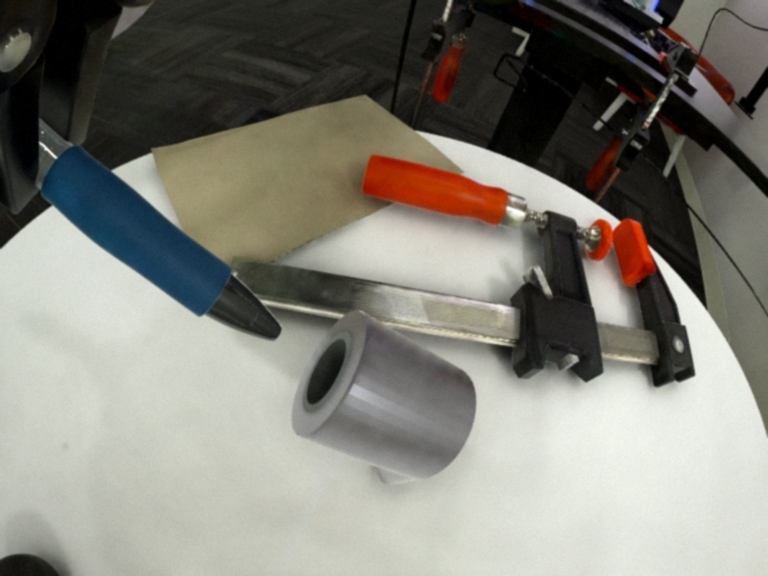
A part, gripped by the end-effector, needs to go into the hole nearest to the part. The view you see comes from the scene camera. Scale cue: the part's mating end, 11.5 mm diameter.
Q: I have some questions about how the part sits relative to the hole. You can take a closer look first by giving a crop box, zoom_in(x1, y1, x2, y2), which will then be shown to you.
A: zoom_in(100, 90, 490, 480)
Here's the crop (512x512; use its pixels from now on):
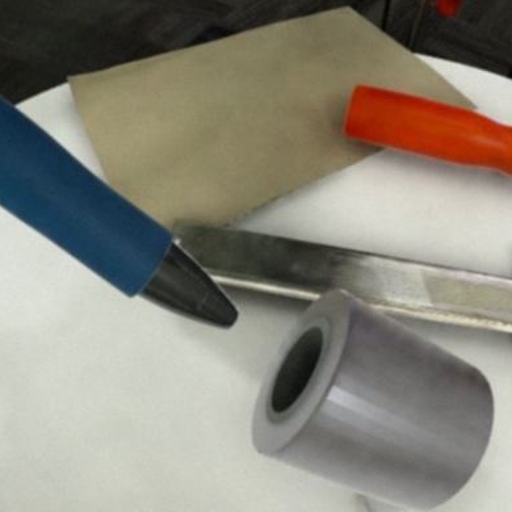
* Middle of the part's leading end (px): (232, 320)
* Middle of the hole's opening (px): (295, 369)
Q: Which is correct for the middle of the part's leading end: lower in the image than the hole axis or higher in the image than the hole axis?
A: Higher
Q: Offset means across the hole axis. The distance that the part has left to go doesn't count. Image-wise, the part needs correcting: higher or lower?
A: Lower
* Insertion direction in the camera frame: [0.79, 0.51, 0.35]
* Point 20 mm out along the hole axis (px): (197, 315)
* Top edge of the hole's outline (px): (317, 326)
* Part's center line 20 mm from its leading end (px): (126, 247)
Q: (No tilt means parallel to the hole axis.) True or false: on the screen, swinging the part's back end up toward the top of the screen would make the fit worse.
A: True
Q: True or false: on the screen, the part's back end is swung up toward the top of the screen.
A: True
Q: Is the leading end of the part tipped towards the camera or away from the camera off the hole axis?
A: Away
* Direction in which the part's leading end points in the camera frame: [0.65, 0.56, 0.51]
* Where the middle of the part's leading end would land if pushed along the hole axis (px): (314, 364)
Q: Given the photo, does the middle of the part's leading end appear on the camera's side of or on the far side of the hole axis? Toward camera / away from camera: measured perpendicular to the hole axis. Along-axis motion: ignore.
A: Camera's side
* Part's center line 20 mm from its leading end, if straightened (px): (121, 255)
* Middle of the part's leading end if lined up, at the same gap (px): (219, 328)
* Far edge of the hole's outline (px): (283, 361)
